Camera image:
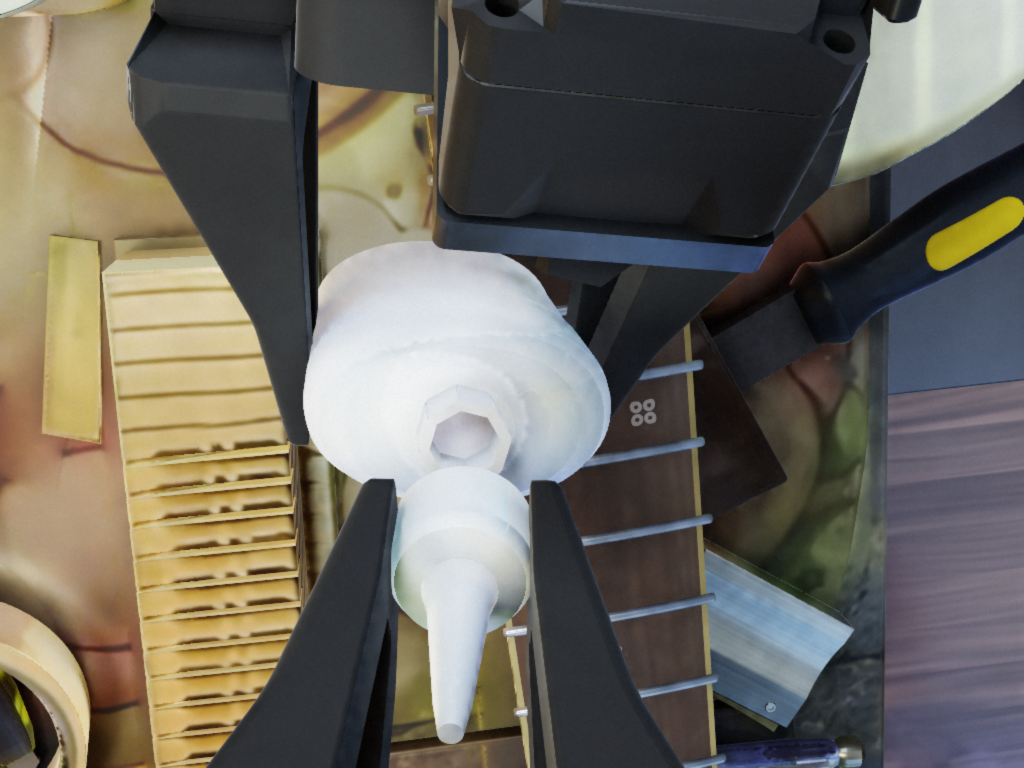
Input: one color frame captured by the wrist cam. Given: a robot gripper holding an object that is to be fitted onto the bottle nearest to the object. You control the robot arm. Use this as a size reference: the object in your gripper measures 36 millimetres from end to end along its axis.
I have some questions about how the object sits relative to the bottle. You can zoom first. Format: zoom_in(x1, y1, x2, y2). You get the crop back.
zoom_in(220, 278, 710, 768)
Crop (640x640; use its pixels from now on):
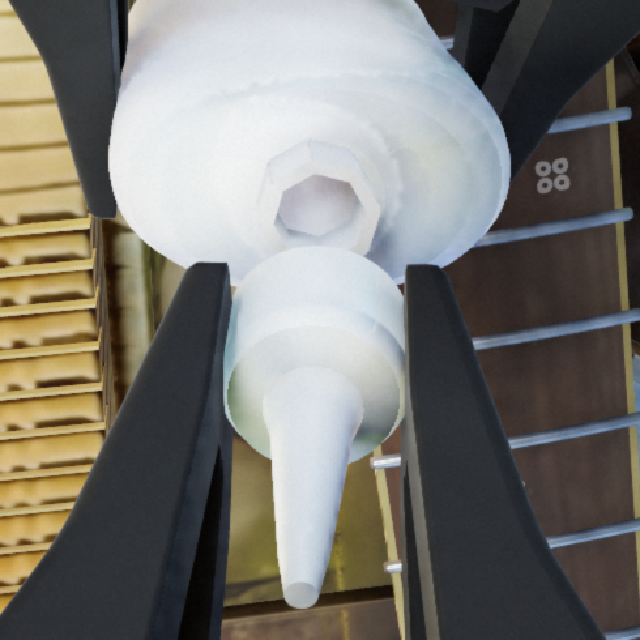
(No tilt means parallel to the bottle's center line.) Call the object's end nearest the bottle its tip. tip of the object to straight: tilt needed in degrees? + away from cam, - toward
+7.9°
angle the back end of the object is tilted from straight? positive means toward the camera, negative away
-7.9°
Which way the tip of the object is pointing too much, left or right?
It points too much to the right.
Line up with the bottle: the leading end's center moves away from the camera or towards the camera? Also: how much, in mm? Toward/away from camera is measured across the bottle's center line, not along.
Towards, 3.1 mm
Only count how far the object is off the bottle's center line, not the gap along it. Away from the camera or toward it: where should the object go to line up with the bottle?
Toward it
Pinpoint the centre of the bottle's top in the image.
(320, 217)
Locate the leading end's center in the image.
(318, 325)
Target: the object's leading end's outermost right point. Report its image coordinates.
(408, 311)
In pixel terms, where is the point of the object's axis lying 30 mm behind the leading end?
(304, 545)
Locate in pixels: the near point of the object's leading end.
(298, 247)
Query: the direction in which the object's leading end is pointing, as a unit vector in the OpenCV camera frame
[0.00, -0.42, 0.91]
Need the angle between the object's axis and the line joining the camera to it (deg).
32.0 deg
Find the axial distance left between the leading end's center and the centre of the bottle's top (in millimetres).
19.6 mm
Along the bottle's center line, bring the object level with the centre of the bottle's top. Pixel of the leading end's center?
(303, 251)
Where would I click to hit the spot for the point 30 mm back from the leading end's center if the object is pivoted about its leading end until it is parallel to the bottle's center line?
(351, 486)
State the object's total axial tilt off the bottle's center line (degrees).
11.4 deg
